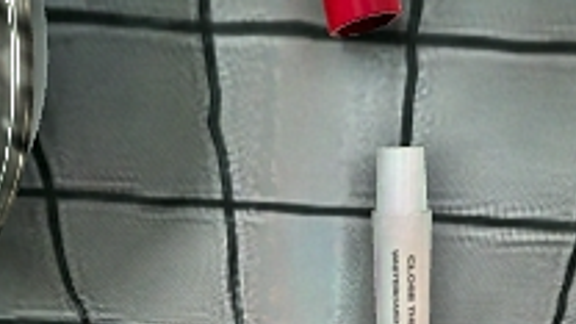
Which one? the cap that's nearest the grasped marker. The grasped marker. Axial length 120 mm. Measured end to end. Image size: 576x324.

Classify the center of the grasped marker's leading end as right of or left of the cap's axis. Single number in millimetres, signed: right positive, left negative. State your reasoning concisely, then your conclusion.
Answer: Leading end at [400, 147], cap at [365, 24]
Gap along the axis ≈ 24.3 mm
Pushed straight in, it lands at [375, 22]
Its miss has a component of 10.4 px right
Scale that way ≈ 4.73 px/mm
Offset = 10.4 / 4.73 = 2.2 mm
Answer: +2.2
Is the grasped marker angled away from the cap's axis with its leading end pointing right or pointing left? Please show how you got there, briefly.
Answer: Leading end at [400, 147]
30 mm back along its center line: [402, 273]
If it were straight, that would be at [425, 270]
The difference has a component of 23.3 px left
At about 3.74 px/mm, that's 23.3 / 3.74 = 6.2 mm
Its tail end leans asin(6.2 / 30) = 12° that way, so its leading end points right
Answer: Right
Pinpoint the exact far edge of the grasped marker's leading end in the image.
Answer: [400, 146]
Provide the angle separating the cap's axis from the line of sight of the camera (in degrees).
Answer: 81°
